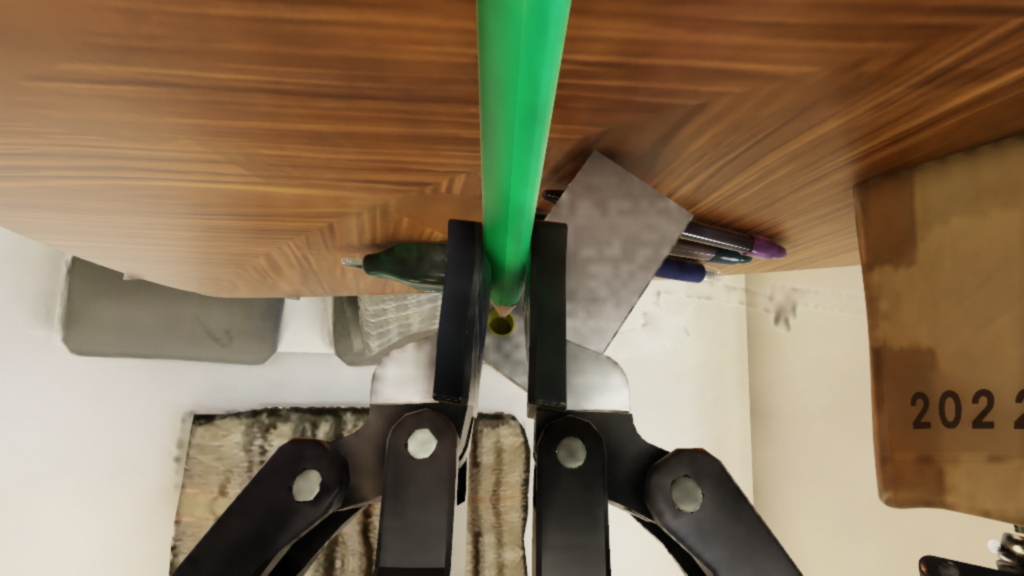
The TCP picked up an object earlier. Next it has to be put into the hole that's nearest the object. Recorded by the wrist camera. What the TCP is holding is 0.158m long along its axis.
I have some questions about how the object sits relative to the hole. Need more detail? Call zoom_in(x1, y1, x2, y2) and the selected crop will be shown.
zoom_in(450, 270, 550, 370)
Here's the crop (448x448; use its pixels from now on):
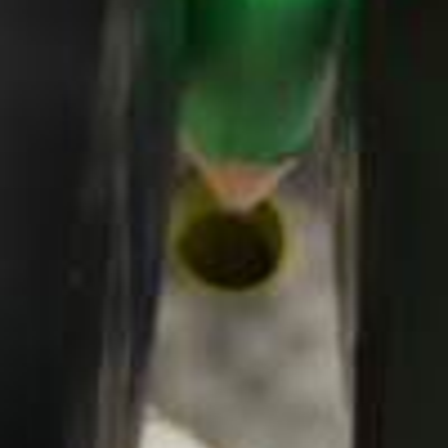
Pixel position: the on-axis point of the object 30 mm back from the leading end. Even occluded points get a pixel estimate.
[247, 56]
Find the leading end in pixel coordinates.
[235, 216]
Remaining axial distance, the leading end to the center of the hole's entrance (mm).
Hard to tell from nearly end-on: probably 0 to 8 mm. A side view would settle it.
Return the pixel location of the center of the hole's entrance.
[228, 236]
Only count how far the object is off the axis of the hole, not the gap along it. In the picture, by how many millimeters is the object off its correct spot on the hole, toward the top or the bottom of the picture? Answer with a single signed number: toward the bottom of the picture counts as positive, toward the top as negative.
-1.1 mm
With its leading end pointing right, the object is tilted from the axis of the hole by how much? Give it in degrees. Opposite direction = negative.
0
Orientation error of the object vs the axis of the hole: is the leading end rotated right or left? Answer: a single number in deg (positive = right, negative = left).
0
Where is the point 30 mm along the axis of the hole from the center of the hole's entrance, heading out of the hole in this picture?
[240, 173]
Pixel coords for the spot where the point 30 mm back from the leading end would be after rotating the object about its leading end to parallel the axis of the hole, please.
[249, 147]
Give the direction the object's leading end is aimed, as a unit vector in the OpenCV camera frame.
[-0.04, 0.34, 0.94]
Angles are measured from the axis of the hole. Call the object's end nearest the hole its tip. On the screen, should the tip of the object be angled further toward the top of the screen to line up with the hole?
Yes
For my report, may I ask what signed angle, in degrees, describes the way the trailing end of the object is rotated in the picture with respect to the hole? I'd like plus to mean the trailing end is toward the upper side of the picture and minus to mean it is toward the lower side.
+9°
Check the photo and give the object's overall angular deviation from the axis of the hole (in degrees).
9 deg
